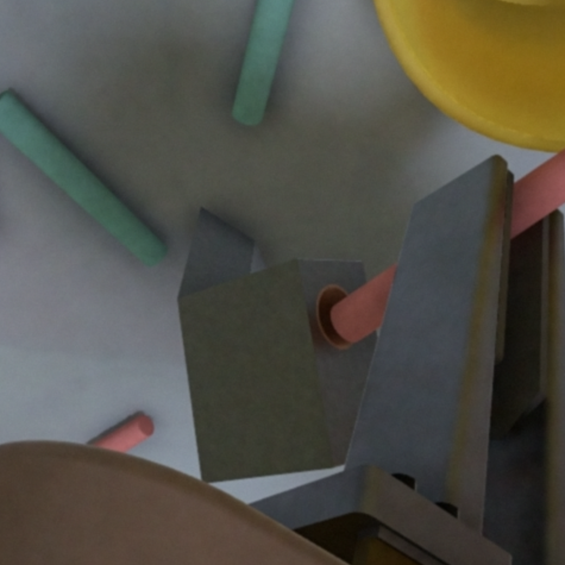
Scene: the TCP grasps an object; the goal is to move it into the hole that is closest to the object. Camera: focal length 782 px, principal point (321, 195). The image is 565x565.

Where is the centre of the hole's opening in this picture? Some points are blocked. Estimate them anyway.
(337, 316)

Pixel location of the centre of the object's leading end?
(345, 323)

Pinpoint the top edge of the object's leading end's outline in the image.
(335, 304)

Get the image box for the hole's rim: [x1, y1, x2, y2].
[318, 287, 356, 345]

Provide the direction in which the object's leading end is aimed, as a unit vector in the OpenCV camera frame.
[-0.66, 0.54, 0.52]

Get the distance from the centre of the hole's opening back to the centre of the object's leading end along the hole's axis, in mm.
2.9

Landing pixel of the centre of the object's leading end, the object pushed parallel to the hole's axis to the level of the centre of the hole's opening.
(336, 325)

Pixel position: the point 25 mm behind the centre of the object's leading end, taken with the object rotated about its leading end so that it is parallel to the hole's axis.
(428, 302)

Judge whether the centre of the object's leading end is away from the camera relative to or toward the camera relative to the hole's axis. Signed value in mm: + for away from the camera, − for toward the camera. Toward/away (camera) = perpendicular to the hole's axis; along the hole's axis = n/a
-1.6

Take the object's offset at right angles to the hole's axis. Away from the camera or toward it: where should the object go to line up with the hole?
Away from it

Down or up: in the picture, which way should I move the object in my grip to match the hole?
up

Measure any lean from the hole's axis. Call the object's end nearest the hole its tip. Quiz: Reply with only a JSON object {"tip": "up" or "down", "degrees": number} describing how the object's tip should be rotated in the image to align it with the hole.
{"tip": "up", "degrees": 16}
